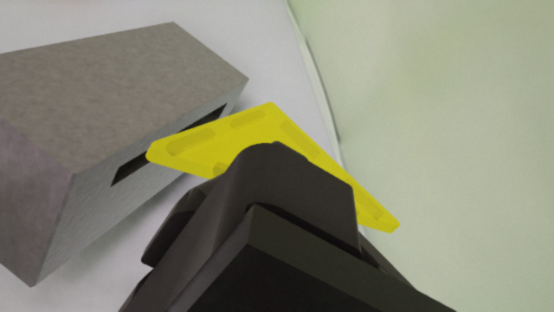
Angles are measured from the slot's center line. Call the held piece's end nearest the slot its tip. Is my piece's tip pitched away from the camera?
Yes.
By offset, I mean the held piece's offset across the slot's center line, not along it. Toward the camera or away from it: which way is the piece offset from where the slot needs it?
Toward
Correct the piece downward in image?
Yes
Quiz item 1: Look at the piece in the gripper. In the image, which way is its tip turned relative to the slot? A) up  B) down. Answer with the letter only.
A
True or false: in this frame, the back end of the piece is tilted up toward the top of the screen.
False
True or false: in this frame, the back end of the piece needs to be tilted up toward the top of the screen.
True
